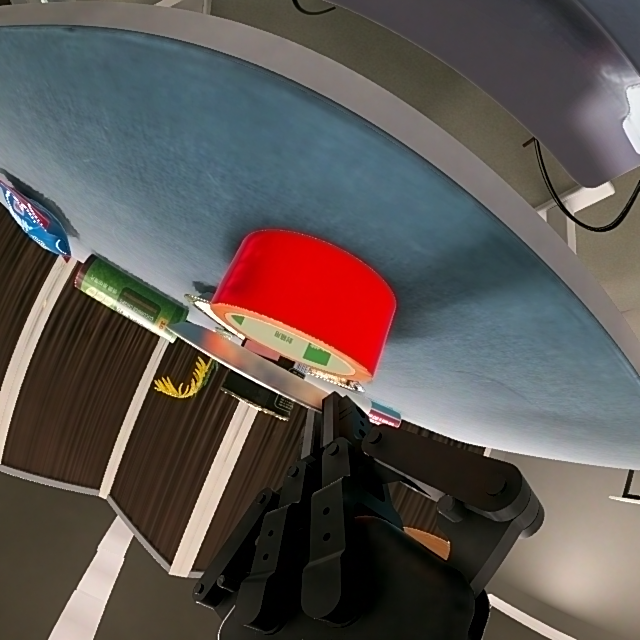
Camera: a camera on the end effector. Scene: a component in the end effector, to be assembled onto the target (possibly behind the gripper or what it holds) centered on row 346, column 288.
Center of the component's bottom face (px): (271, 364)
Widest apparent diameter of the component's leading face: 173 px
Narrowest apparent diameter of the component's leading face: 6 px
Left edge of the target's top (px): (209, 309)
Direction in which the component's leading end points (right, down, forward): [0.45, -0.86, 0.22]
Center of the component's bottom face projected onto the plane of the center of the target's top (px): (278, 349)
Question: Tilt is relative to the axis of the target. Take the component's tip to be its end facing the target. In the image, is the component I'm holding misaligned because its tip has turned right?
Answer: Yes
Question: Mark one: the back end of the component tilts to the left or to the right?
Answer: left
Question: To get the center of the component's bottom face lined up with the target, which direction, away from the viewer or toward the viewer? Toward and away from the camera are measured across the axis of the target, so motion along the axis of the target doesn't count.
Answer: Toward
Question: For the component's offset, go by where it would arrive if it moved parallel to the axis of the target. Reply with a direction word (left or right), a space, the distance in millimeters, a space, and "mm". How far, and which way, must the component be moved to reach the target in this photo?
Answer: right 5.1 mm
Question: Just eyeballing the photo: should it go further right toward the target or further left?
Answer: It should go further right.
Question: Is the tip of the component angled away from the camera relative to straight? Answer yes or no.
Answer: no
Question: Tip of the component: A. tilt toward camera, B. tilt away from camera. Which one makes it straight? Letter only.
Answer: B
